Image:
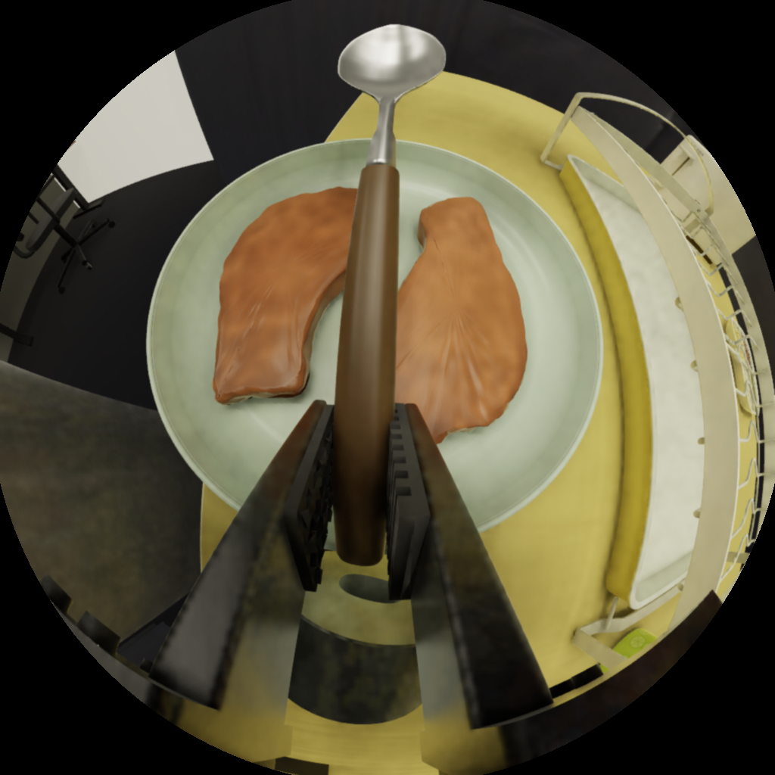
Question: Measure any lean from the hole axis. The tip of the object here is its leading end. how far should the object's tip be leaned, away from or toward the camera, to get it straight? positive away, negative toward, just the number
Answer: -21.2°

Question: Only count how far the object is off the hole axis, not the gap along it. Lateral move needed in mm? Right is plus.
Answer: 5.0 mm

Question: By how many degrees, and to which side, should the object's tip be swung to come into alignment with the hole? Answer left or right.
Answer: 8.5 degrees, left

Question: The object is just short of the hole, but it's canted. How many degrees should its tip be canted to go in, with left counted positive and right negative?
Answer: +8.5°
